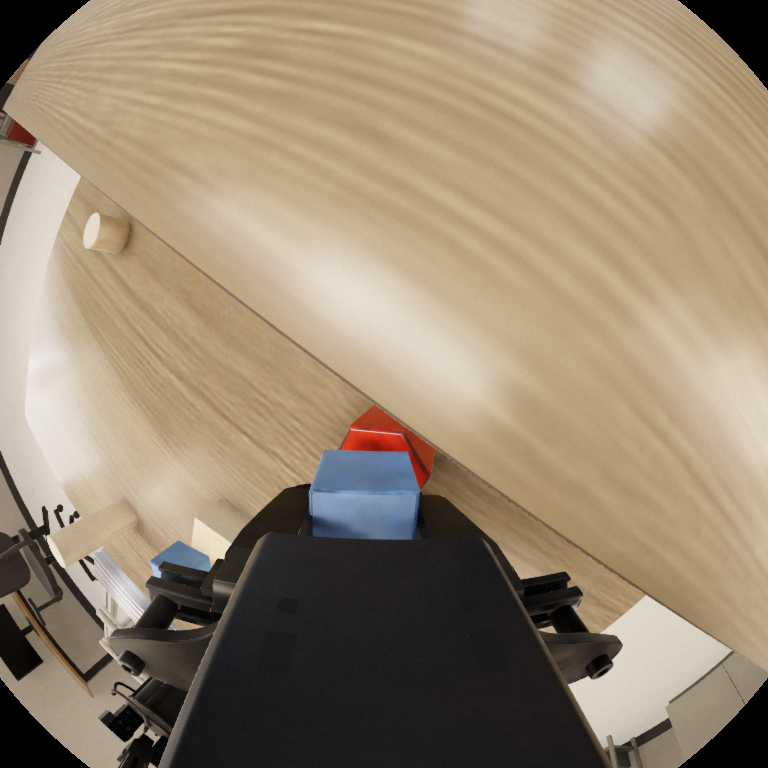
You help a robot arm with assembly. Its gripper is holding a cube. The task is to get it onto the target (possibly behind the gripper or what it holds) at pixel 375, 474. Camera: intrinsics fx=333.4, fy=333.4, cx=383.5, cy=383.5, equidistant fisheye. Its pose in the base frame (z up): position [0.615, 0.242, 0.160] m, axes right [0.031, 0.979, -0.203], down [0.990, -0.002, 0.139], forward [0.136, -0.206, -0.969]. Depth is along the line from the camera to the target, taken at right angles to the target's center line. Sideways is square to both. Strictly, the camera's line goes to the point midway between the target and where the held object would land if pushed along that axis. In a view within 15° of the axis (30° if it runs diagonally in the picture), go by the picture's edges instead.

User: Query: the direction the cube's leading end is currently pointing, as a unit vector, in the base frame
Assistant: [-0.02, -0.25, -0.97]

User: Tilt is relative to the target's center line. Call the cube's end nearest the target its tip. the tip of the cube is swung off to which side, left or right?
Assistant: left

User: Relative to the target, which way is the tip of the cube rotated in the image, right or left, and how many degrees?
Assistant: Left, 13 degrees

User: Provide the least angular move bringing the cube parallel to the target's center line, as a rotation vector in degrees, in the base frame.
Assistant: [15, -1, 0]

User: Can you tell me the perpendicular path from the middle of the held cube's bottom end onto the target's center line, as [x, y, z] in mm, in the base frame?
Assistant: [1.7, -0.2, 0.0]

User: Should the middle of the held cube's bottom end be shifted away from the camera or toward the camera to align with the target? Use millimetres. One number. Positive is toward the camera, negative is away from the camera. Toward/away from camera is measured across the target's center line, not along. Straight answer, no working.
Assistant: -1.5

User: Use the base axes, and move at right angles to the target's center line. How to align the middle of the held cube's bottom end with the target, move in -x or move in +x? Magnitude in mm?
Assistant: +x, 1.7 mm

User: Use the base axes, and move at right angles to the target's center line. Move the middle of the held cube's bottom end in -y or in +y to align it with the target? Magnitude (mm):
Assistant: -y, 0.2 mm
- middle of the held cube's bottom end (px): (364, 490)
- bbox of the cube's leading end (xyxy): [322, 448, 407, 527]
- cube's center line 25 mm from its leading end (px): (363, 530)
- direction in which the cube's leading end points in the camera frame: [-0.05, -0.15, 0.99]
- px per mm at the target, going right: 2.5
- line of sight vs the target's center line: 27 degrees
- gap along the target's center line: 18.3 mm
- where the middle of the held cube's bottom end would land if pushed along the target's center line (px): (376, 470)
